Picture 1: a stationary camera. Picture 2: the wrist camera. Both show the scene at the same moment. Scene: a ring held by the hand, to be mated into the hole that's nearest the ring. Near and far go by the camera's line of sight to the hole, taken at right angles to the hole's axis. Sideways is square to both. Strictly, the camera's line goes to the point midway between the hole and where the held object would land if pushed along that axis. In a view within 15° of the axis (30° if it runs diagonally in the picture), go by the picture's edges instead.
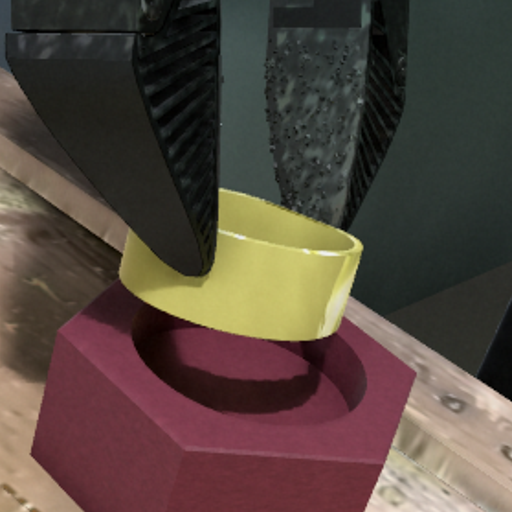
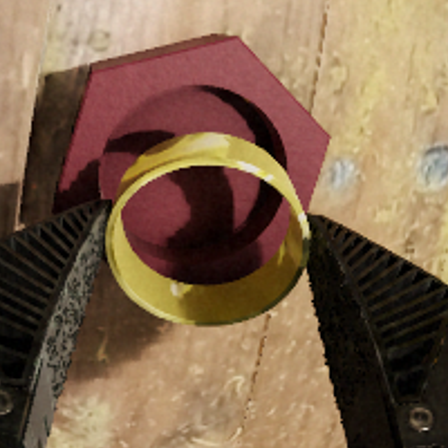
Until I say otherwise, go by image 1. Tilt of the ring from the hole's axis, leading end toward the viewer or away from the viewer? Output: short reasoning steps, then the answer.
Leading end at (231, 299)
20 mm back along its center line: (253, 217)
If it were straight, that would be at (255, 223)
The difference has a component of 7.2 px away from the viewer
At about 1.8 px/mm, that's 7.2 / 1.8 = 4.0 mm
Its rear end leans asin(4.0 / 20) = 12° that way, so its leading end points toward the viewer
Answer: toward
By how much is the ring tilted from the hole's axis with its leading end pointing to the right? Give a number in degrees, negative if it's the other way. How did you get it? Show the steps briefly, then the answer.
Leading end at (231, 299)
20 mm back along its center line: (253, 217)
If it were straight, that would be at (255, 223)
The difference has a component of 3.9 px to the left
At about 4.54 px/mm, that's 3.9 / 4.54 = 0.9 mm
Its rear end leans asin(0.9 / 20) = 3° that way, so its leading end points to the right
Answer: 3
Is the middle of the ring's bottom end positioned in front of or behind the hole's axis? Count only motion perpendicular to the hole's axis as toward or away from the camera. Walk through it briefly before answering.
Image 1: leading end at (231, 299), hole at (253, 351)
Image 2: leading end at (205, 215), hole at (195, 177)
Let g be the gap along the axis, d the offset away from image 1's camera, and s the offset to the right in image 1
s ≈ -8.4 mm
In image 1 it looks 9.9 mm out along the axis: 0.86 g + 0.51 d + 0.01 s = 9.9
In image 2 it looks -3.9 mm across the axis (right is positive): -0.98 d + 0.18 s = -3.9
Solving: g = 10.2 mm, d = 2.4 mm
Answer: behind
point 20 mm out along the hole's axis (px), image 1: (277, 278)
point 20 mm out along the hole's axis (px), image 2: (209, 197)
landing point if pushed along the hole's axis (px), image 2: (199, 205)
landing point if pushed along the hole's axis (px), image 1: (220, 335)
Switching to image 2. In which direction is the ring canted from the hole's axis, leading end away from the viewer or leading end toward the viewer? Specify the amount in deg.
1° toward
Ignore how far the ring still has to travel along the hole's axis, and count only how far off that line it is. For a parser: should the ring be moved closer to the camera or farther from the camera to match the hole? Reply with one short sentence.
It should be moved closer to the camera.
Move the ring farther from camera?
No
